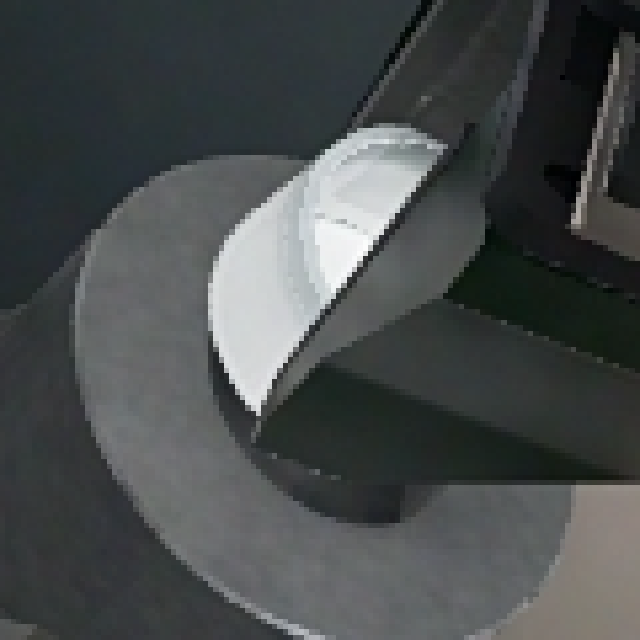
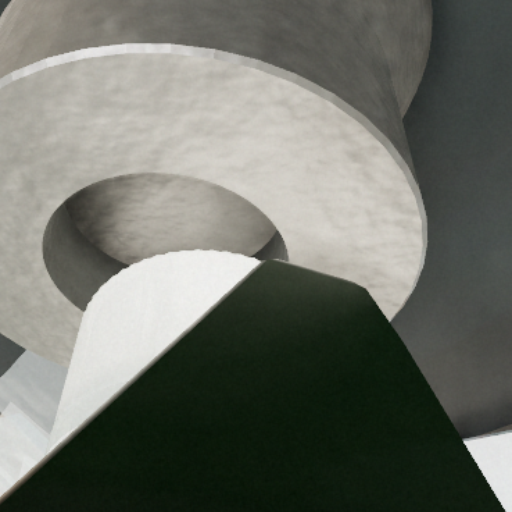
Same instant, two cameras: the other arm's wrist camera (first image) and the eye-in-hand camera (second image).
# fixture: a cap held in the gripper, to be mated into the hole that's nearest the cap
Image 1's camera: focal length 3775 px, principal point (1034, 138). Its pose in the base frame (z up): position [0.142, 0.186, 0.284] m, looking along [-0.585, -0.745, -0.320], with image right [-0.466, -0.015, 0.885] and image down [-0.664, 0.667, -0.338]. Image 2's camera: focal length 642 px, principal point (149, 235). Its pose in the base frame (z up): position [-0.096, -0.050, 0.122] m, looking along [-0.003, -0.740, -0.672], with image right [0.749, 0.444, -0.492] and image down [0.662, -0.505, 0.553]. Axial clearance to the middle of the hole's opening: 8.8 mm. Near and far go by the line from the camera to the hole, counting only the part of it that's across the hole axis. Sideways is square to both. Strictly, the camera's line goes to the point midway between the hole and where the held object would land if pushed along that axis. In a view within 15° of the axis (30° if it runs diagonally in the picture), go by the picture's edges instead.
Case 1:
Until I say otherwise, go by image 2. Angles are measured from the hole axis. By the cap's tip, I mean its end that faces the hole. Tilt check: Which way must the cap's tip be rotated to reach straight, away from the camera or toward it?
The tip must be rotated 6° toward the camera.

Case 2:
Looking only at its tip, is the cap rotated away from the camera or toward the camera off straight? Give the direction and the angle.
Away from the camera, 6°

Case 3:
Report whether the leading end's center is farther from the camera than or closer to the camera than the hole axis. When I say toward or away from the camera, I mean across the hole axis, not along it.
Farther

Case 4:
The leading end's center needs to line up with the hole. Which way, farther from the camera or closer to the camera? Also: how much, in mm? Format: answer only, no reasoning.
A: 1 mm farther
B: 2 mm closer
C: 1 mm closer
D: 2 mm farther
B

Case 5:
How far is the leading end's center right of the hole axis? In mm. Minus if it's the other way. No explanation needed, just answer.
6
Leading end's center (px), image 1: (326, 335)
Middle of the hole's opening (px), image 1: (337, 395)
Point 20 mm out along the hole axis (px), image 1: (428, 308)
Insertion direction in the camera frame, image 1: [-0.62, 0.52, 0.59]
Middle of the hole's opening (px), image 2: (163, 268)
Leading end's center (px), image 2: (205, 339)
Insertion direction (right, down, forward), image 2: [0.11, -0.73, 0.67]
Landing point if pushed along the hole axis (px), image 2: (208, 283)
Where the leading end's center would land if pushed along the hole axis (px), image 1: (286, 373)

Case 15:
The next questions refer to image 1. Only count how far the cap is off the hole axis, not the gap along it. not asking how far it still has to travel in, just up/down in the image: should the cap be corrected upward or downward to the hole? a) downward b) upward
a
